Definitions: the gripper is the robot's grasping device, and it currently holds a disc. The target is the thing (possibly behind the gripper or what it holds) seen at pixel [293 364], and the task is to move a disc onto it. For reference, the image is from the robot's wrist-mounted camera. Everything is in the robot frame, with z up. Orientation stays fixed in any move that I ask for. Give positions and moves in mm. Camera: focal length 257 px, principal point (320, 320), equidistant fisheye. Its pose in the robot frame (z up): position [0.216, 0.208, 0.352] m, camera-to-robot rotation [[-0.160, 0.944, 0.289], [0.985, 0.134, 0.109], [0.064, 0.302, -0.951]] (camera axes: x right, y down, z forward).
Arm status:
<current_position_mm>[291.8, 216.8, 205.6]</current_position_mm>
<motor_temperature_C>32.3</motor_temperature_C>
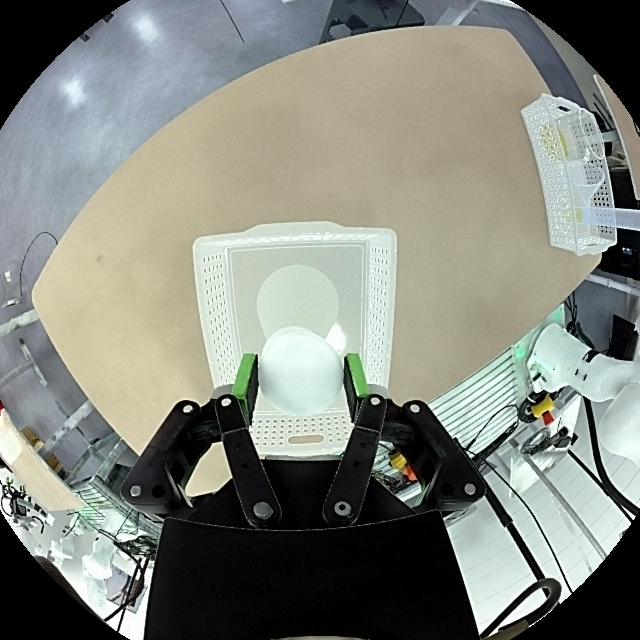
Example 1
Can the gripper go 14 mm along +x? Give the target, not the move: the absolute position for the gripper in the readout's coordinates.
[305.8, 216.8, 205.6]
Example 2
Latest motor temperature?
32.3 C
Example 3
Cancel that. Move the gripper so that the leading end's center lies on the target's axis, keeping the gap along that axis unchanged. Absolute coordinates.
[291.8, 211.8, 205.6]
